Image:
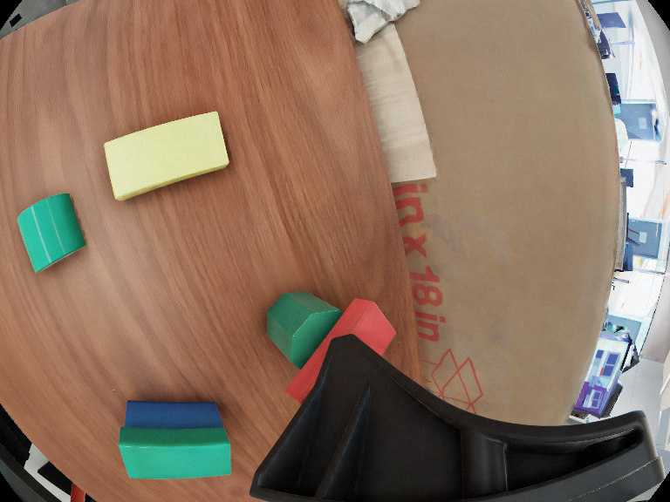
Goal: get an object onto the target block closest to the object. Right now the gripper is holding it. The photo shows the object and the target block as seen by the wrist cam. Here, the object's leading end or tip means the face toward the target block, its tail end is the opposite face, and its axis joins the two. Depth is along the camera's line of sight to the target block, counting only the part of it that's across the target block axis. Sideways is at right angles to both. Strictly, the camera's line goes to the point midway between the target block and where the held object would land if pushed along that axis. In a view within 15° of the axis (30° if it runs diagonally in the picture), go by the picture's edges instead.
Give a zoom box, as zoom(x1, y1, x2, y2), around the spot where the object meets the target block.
zoom(220, 240, 390, 410)
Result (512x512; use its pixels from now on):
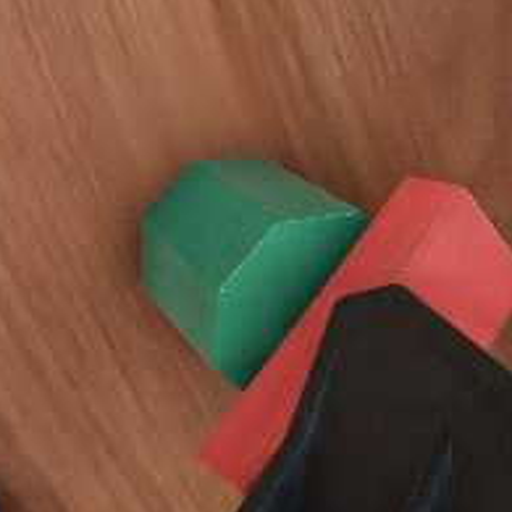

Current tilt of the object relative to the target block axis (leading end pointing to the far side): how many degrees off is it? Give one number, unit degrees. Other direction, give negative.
0

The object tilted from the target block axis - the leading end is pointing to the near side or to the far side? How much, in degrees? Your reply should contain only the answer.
0°

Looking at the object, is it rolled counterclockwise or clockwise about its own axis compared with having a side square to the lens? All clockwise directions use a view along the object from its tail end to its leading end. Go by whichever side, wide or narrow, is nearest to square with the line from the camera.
Clockwise

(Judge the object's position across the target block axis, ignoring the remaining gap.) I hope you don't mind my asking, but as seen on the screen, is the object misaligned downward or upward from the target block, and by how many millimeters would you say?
Downward, 1.6 mm

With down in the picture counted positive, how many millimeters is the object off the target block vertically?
1.6 mm

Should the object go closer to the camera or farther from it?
Closer

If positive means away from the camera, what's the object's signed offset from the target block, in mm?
+6.0 mm

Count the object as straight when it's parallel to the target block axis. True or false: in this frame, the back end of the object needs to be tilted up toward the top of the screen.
False
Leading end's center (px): x=349, y=354
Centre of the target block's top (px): x=315, y=315
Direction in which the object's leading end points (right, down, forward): [-0.62, -0.01, 0.78]
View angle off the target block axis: 40°
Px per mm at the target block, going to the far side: 4.3
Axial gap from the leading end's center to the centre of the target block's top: 6.9 mm
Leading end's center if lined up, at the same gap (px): x=335, y=331
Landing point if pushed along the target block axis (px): x=329, y=338
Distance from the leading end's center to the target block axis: 6.2 mm
